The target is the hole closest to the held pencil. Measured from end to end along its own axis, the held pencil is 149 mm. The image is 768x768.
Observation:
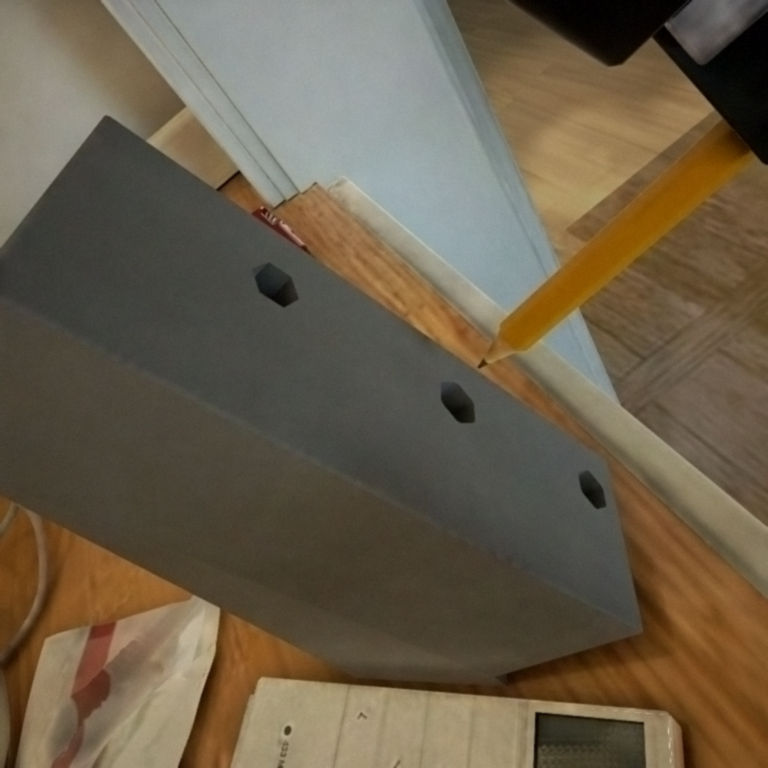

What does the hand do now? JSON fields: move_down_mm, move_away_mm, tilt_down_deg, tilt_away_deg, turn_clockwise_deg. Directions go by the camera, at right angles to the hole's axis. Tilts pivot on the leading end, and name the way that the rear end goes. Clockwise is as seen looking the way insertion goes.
{"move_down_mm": 3.9, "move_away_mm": 0.5, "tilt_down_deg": 6, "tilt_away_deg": 6, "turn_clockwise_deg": 0}
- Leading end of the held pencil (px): (478, 367)
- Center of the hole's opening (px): (458, 402)
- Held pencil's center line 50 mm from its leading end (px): (659, 207)
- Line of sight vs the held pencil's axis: 56 degrees
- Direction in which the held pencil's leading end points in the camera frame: [-0.53, 0.54, 0.66]
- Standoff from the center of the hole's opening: 9.8 mm
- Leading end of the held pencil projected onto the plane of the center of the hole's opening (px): (447, 389)
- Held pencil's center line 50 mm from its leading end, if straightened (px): (683, 226)
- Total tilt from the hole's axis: 8 degrees
